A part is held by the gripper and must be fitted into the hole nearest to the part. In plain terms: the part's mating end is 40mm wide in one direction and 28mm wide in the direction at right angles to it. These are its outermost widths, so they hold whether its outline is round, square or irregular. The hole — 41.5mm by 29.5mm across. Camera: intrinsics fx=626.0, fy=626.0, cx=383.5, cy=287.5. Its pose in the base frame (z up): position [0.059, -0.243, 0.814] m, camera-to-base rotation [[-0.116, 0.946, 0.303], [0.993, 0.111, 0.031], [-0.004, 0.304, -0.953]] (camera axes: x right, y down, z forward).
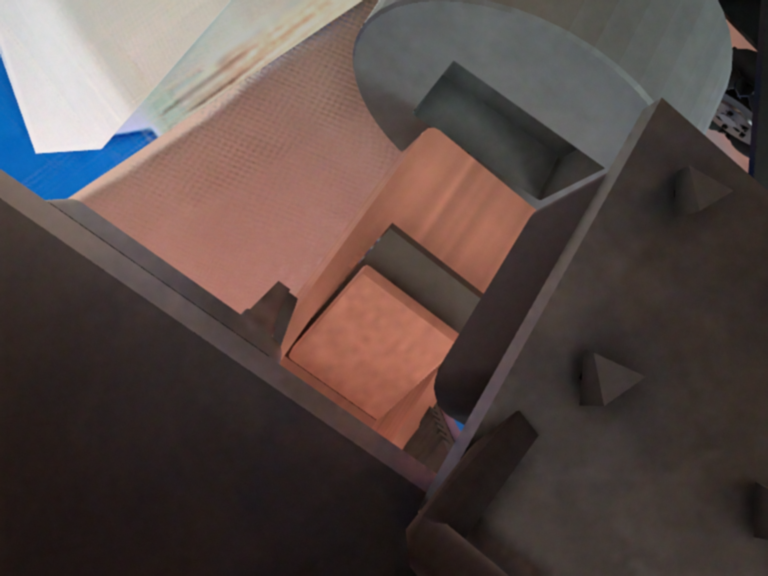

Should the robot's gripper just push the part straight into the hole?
Not yet. Swing the part's rear end 5° right, pivoting on its leading end. Shift the part 1.5 mm right and 23.1 mm to the near side. Then slide it straight in.
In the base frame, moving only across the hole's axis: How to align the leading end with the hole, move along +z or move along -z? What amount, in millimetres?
20.1 mm +z
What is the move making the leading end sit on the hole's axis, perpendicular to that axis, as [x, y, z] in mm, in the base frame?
[-11.4, 1.8, 20.1]
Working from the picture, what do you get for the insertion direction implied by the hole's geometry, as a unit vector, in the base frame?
[-0.78, 0.39, -0.48]
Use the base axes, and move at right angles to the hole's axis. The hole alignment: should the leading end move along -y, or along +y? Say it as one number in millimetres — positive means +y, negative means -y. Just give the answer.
+1.8
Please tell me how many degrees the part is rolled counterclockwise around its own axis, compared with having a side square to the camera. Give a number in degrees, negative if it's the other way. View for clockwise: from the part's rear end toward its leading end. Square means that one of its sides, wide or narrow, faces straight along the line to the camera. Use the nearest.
-12
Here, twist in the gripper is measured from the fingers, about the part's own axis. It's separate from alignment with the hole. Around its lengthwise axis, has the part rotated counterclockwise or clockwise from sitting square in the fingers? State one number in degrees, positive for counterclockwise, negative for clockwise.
-1
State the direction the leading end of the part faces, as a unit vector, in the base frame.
[-0.74, 0.46, -0.48]
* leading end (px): (468, 186)
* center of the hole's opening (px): (501, 138)
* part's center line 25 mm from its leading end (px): (420, 258)
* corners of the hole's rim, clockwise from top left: (453, 60), (605, 168), (539, 200), (411, 113)
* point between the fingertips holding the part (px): (348, 362)
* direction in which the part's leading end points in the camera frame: [0.55, -0.80, 0.25]
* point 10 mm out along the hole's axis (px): (483, 172)
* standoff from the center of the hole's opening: 4.3 mm
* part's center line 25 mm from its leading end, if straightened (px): (426, 262)
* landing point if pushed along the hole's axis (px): (475, 174)
